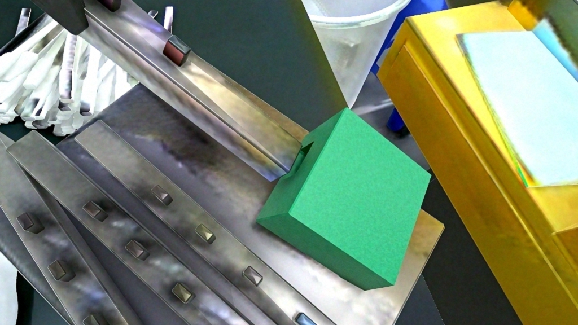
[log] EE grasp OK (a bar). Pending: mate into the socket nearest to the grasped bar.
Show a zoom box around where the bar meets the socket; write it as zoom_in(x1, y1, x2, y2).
zoom_in(120, 20, 350, 250)
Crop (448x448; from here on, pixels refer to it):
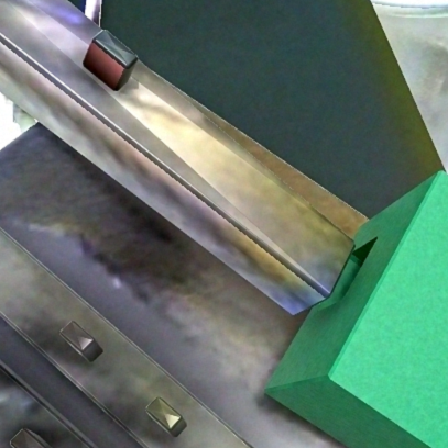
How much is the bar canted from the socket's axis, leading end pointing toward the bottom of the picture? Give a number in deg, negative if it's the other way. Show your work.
Leading end at x=326, y=280
50 mm back along its center line: x=150, y=139
If it were straight, that would be at x=145, y=150
The difference has a component of 11.8 px toward the top of the picture
At about 4.62 px/mm, that's 11.8 / 4.62 = 2.6 mm
Its rear end leans asin(2.6 / 50) = 3° that way, so its leading end points toward the bottom of the picture
Answer: 3
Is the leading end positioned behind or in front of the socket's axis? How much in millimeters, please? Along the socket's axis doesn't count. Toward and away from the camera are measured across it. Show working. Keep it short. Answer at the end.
Leading end at x=326, y=280, socket at x=346, y=274
Gap along the axis ≈ 3.7 mm
Pushed straight in, it lands at x=339, y=289
Its miss has a component of 3.0 px toward the viewer
Scale that way ≈ 0.93 px/mm
Offset = 3.0 / 0.93 = 3.2 mm
Answer: In front, 3.2 mm
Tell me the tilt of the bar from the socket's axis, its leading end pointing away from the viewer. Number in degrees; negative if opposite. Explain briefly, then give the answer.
Leading end at x=326, y=280
50 mm back along its center line: x=150, y=139
If it were straight, that would be at x=145, y=150
The difference has a component of 3.4 px toward the viewer
At about 0.77 px/mm, that's 3.4 / 0.77 = 4.4 mm
Its rear end leans asin(4.4 / 50) = 5° that way, so its leading end points away from the viewer
Answer: 5
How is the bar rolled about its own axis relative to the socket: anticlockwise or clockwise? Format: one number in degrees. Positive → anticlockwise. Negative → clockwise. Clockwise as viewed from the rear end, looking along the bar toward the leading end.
11
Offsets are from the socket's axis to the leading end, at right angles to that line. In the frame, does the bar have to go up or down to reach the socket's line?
It has to go up in the frame.
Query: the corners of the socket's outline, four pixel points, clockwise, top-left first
x=349, y=254, x=379, y=235, x=342, y=299, x=314, y=312
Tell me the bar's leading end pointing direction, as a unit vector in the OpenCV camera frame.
[0.75, 0.60, 0.29]
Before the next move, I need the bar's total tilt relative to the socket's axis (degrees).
6°
